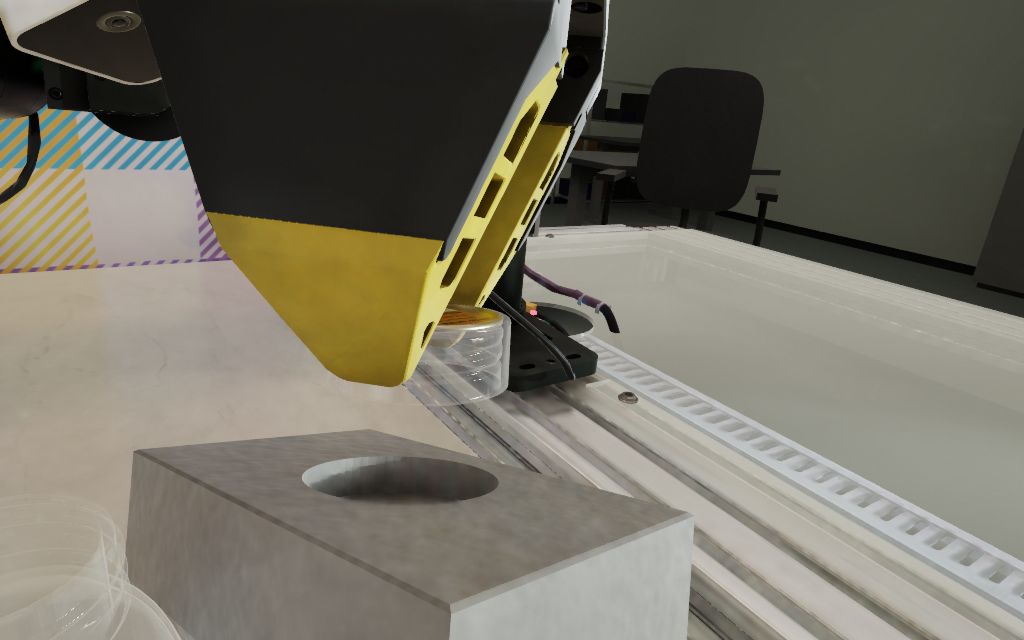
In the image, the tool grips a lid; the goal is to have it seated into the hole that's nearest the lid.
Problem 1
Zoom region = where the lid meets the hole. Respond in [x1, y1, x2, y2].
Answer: [200, 230, 610, 640]
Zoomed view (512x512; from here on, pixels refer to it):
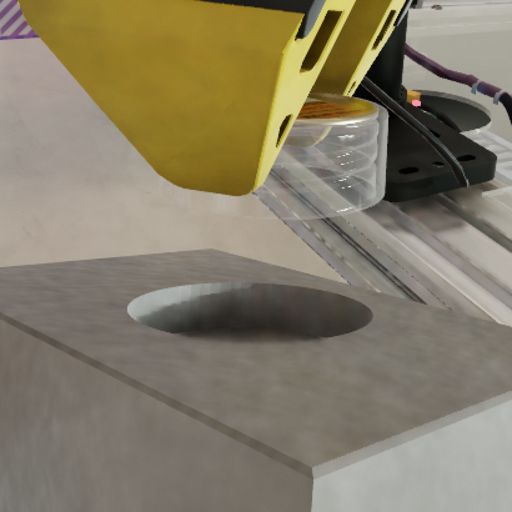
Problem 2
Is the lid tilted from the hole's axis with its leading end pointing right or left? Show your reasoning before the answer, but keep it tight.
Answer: Leading end at (274, 187)
10 mm back along its center line: (276, 131)
If it were straight, that would be at (278, 131)
The difference has a component of 2.0 px left
At about 5.79 px/mm, that's 2.0 / 5.79 = 0.3 mm
Its tail end leans asin(0.3 / 10) = 2° that way, so its leading end points right
Answer: Right
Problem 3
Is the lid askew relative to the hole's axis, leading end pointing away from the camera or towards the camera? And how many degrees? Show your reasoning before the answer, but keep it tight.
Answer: If it were straight, the lid would be seen about 85° from end-on
It's seen about 75° from end-on
Its tail end leans 85 - 75 = 10° towards the camera, so its leading end points away from the camera
Answer: 10° away
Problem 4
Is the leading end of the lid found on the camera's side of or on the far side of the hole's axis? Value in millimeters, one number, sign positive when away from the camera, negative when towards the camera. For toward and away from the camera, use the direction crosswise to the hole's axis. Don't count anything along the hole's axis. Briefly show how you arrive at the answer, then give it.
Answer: Leading end at (274, 187), hole at (253, 308)
Gap along the axis ≈ 21.6 mm
Pushed straight in, it lands at (265, 311)
Its miss has a component of 2.9 px towards the camera
Scale that way ≈ 1.39 px/mm
Offset = 2.9 / 1.39 = 2.1 mm
Answer: -2.1
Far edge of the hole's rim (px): (256, 282)
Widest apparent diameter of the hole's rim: 246 px
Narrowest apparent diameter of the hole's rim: 59 px
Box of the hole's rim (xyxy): [127, 282, 372, 342]
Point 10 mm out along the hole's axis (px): (257, 251)
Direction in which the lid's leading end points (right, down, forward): [-0.06, 0.99, 0.16]
